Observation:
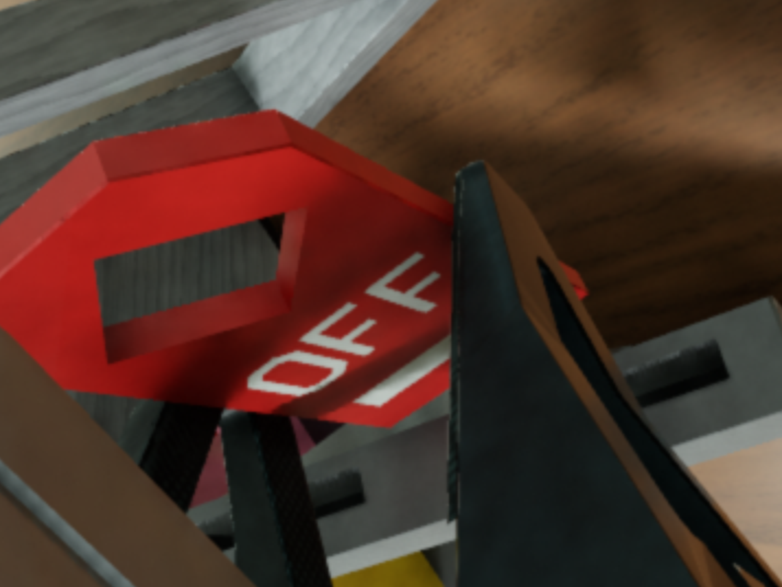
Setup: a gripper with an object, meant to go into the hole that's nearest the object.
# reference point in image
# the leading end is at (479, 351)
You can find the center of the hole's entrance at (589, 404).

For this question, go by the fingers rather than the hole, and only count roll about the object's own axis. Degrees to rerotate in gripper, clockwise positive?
+11°

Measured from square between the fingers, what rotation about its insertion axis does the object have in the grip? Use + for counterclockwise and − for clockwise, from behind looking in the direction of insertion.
11°

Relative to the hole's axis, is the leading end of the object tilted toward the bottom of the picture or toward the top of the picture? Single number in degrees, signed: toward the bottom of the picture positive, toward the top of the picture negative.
-3

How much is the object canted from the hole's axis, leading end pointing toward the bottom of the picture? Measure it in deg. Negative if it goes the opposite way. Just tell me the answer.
-3

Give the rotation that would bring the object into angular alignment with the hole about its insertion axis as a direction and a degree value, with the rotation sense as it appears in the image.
clockwise 13 deg

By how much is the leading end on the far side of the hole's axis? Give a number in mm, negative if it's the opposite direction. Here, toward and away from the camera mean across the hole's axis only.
+21.3

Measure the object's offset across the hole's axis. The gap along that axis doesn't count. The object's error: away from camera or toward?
Away from the camera.

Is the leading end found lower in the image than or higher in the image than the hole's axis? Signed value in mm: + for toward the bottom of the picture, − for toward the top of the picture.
-1.4

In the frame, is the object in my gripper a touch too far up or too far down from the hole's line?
up

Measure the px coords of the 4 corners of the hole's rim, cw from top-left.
(465, 427), (715, 337), (730, 378), (474, 465)

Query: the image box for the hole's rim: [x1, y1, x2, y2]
[465, 337, 730, 465]

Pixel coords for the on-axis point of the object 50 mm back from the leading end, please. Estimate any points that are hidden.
(310, 303)

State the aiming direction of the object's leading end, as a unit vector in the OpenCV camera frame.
[0.47, 0.19, 0.86]

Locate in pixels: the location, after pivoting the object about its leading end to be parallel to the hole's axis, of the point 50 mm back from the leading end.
(314, 284)

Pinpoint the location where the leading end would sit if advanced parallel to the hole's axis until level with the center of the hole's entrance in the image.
(486, 354)

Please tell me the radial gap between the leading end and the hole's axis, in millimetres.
21.4 mm
